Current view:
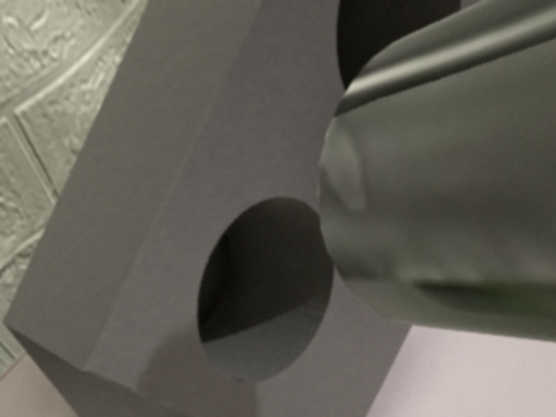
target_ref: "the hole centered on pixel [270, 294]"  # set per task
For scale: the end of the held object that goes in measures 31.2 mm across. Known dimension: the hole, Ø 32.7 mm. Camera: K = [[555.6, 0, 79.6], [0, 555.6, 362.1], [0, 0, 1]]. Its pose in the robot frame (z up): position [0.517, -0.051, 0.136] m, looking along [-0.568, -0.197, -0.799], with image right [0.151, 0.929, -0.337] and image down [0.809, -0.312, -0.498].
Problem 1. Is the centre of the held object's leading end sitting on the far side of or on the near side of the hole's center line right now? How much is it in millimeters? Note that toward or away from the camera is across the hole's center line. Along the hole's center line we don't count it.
12.7 mm to the near side

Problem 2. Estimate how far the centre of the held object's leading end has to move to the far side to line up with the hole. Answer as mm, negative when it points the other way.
12.7

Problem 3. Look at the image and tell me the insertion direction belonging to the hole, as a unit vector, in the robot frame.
[-0.77, -0.52, -0.36]

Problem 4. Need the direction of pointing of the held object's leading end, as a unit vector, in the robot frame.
[-0.71, -0.40, -0.57]

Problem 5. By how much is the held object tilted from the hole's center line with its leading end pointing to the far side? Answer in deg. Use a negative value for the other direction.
13

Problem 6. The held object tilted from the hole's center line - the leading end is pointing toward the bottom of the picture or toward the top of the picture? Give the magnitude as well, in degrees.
7 deg down

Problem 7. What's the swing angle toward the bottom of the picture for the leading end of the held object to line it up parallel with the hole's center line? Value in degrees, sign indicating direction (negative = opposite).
-7

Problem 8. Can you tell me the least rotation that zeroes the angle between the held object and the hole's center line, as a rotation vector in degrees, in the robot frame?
[-9, 11, 4]

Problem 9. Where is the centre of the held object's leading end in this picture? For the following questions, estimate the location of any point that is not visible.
(432, 184)

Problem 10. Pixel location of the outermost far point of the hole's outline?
(329, 298)

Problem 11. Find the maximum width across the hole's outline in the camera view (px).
191

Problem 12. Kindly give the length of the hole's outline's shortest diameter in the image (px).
128

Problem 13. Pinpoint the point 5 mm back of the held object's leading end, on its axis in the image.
(476, 178)

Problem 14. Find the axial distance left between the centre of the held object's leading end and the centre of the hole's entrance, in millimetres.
30.2

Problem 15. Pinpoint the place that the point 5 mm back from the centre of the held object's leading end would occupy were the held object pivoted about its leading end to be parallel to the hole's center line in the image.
(481, 185)

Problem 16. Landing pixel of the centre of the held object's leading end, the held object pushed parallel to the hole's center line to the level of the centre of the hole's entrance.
(237, 180)
